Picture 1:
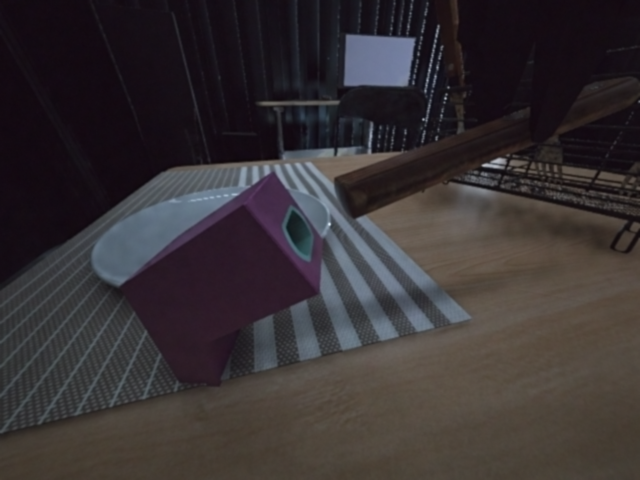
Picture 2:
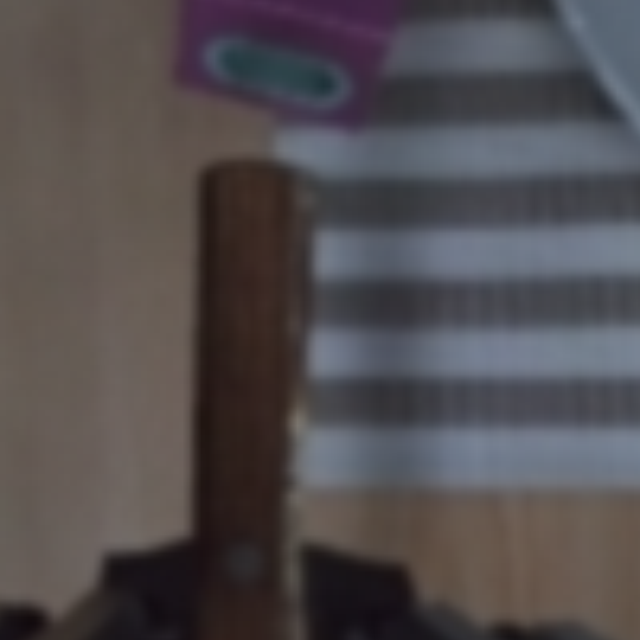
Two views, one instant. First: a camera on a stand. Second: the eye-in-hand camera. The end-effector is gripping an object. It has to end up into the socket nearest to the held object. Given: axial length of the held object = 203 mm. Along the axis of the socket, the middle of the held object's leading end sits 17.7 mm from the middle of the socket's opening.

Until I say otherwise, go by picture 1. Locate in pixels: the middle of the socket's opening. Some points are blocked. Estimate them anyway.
[299, 231]
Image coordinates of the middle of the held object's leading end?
[338, 199]
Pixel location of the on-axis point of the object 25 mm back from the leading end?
[407, 173]
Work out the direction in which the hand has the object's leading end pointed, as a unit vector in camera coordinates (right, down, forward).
[-0.94, 0.35, -0.01]
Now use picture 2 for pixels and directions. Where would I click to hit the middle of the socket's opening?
[277, 73]
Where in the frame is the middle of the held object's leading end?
[258, 160]
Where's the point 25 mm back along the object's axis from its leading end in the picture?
[252, 315]
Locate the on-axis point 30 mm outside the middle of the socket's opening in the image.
[231, 233]
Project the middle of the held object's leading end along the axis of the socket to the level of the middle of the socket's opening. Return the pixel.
[285, 66]
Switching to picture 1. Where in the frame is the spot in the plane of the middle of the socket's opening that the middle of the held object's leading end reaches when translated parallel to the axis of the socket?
[295, 224]
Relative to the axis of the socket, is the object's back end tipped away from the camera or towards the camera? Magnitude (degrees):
17.4° away
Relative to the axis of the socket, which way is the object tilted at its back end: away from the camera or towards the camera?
away
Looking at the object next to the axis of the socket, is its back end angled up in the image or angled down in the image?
down
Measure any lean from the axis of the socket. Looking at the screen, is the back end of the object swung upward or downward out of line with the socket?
downward
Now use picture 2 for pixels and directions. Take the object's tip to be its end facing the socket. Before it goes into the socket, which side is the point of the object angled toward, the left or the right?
It's angled toward the left.
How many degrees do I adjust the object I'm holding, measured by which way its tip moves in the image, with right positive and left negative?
13.4°
